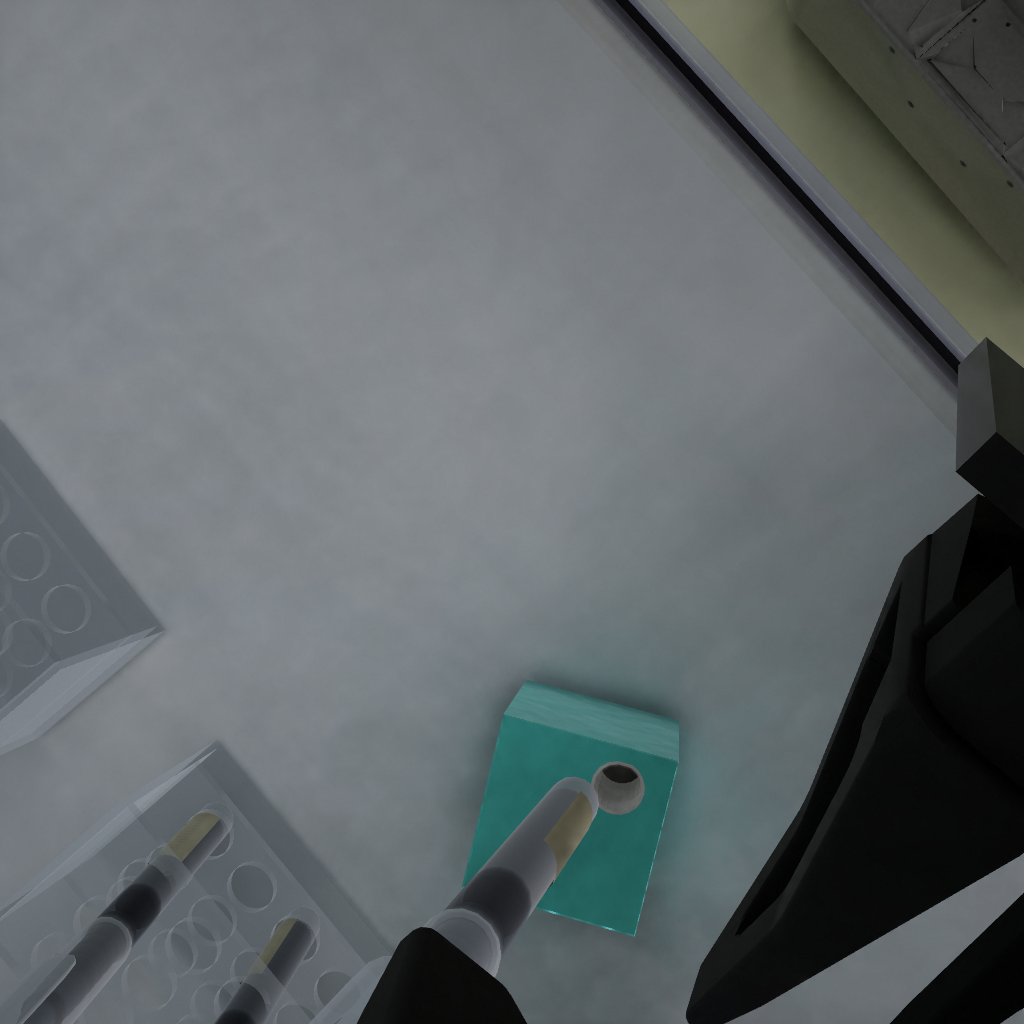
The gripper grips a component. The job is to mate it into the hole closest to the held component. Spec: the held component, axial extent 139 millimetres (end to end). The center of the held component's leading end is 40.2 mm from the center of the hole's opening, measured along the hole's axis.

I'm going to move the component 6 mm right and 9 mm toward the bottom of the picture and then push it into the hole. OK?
No. Tilt the component's tail end 6° right and 2° toward the bottom of the picture, pivoting on its leading end. Then make that move, and guide it straight in.
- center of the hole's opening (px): (617,787)
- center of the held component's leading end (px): (576,798)
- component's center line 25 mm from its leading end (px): (549,833)
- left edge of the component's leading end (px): (553,797)
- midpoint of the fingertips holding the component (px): (418,1004)
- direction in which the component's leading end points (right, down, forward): [0.23, -0.01, 0.97]
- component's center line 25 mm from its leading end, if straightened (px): (564,839)
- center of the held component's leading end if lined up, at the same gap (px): (606,843)
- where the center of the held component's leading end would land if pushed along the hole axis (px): (591,748)
